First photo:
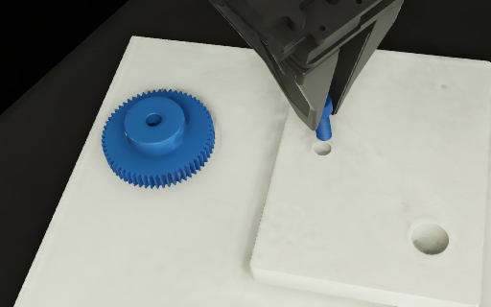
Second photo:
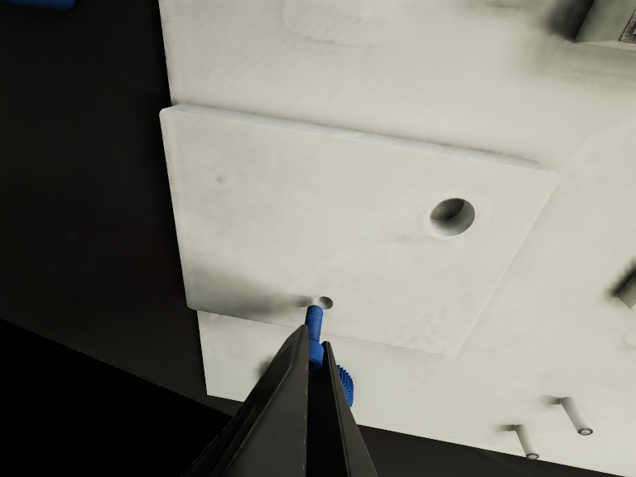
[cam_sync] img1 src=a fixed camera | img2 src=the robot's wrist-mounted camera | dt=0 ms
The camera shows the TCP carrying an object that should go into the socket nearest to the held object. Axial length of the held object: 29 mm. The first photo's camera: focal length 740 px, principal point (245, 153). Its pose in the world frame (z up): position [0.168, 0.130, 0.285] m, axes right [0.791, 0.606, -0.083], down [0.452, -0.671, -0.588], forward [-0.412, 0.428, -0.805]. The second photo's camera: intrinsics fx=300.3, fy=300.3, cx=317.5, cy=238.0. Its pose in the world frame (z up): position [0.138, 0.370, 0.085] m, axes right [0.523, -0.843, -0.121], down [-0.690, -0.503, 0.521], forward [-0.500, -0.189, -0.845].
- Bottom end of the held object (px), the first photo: (324, 135)
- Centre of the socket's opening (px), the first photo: (322, 148)
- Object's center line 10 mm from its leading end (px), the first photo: (322, 123)
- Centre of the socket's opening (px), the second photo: (324, 303)
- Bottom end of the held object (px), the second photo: (315, 310)
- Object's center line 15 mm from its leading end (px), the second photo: (311, 336)
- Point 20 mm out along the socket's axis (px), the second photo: (319, 334)
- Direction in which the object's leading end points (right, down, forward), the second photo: [0.12, -0.61, 0.78]
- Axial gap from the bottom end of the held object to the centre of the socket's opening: 6.2 mm
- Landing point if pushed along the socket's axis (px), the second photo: (316, 301)
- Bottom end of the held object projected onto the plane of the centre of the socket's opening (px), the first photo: (324, 142)
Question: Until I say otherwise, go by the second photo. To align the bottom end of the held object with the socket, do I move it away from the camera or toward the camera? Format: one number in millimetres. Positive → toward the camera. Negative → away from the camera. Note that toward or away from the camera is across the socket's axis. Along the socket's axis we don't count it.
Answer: -0.3
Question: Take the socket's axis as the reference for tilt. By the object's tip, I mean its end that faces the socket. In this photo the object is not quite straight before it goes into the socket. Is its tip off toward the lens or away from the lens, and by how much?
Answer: Toward the lens, 6.1°
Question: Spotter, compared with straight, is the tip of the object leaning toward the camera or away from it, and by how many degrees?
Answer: Toward the camera, 6.1°
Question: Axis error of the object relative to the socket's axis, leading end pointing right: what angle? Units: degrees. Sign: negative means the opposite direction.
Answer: -0.8
